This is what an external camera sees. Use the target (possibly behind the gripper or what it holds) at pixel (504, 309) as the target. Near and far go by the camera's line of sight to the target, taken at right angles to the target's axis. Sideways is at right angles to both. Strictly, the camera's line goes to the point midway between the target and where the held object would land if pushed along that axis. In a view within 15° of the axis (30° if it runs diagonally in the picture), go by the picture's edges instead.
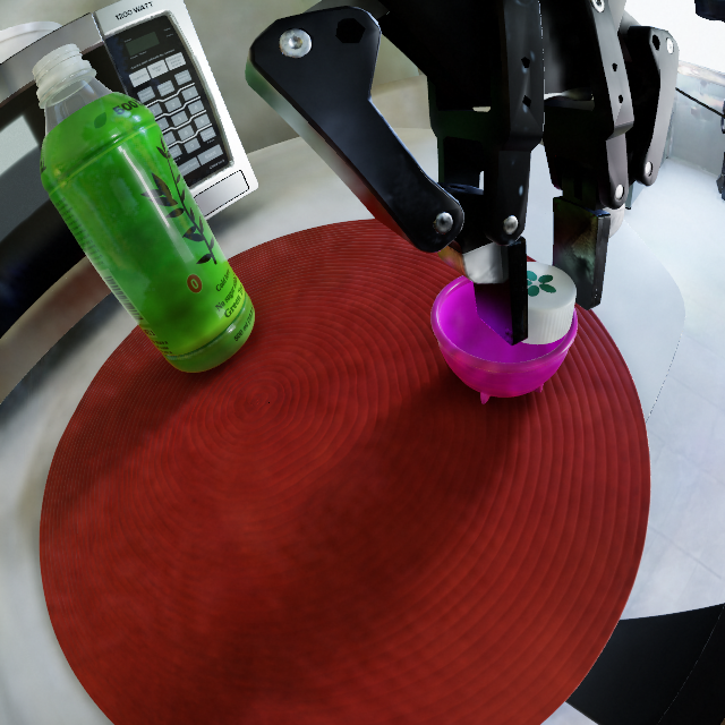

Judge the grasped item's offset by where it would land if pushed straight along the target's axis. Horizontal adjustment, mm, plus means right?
-11.4 mm
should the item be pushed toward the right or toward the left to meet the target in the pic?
toward the left
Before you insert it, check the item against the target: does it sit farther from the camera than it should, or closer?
Closer
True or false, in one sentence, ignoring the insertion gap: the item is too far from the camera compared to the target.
False, it is not too far from the camera.
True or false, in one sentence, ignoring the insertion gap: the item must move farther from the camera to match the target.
True, it must move farther from the camera.
